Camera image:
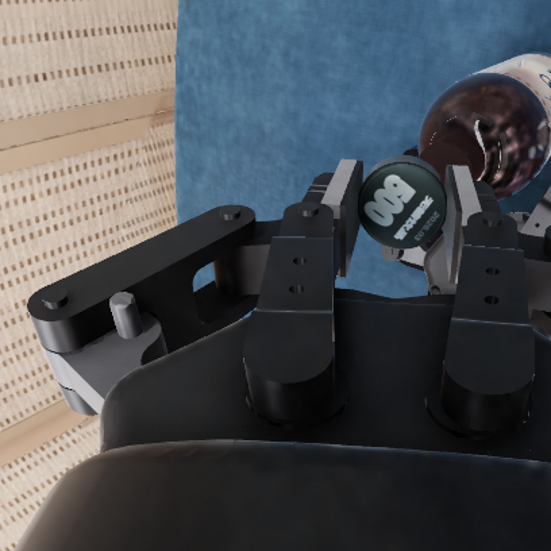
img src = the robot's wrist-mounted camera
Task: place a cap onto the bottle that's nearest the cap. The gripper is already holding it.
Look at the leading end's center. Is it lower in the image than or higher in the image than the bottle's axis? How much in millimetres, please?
2.8 mm higher

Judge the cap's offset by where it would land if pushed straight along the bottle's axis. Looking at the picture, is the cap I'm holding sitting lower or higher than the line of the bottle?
higher

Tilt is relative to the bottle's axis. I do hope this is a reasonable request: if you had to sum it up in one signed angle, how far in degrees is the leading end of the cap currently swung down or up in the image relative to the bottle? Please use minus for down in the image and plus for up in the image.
-8°

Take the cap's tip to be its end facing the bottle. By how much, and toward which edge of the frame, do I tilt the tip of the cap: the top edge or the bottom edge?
8° toward the top edge
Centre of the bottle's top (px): (444, 170)
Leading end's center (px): (403, 195)
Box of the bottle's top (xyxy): [417, 141, 472, 198]
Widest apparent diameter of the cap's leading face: 83 px
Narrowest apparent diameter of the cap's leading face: 80 px
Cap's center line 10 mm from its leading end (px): (402, 203)
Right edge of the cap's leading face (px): (444, 198)
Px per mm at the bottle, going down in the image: 2.3
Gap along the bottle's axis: 37.4 mm
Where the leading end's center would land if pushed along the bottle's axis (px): (445, 164)
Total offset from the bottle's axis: 2.8 mm
